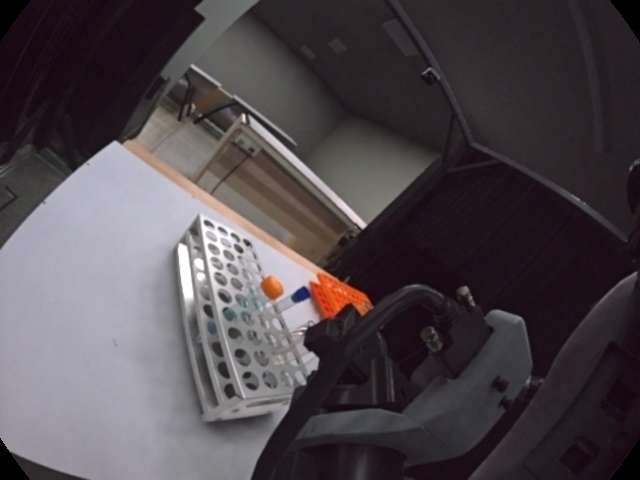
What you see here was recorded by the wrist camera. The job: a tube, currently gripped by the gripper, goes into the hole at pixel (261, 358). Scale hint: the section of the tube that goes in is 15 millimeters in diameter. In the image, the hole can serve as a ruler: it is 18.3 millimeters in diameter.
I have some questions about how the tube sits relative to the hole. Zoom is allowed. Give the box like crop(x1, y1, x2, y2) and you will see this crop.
crop(230, 320, 330, 420)
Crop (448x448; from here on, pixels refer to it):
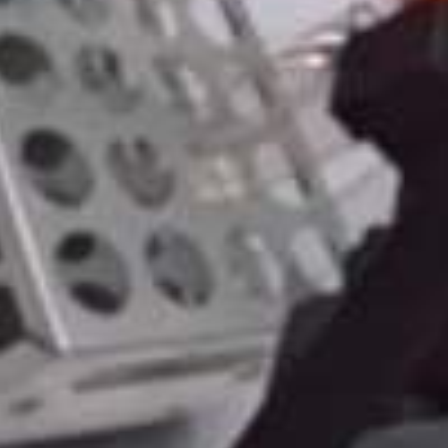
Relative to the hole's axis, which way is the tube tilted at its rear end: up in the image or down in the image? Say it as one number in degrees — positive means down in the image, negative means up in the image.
7
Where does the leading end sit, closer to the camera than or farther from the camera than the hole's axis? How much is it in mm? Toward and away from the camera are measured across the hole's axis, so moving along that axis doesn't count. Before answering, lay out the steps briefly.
Leading end at [197, 180], hole at [142, 171]
Gap along the axis ≈ 17.1 mm
Pushed straight in, it lands at [145, 215]
Its miss has a component of 24.1 px closer to the camera
Scale that way ≈ 3.02 px/mm
Offset = 24.1 / 3.02 = 8.0 mm
Answer: Closer, 8.0 mm
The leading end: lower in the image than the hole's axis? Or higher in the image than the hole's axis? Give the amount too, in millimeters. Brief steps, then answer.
Leading end at [197, 180], hole at [142, 171]
Gap along the axis ≈ 17.1 mm
Pushed straight in, it lands at [145, 215]
Its miss has a component of 37.9 px down in the image
Scale that way ≈ 4.73 px/mm
Offset = 37.9 / 4.73 = 8.0 mm
Answer: Lower, 8.0 mm
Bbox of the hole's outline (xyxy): [107, 134, 175, 209]
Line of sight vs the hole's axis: 50 degrees
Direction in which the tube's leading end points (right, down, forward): [-0.80, 0.55, 0.23]
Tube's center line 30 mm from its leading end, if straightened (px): [299, 110]
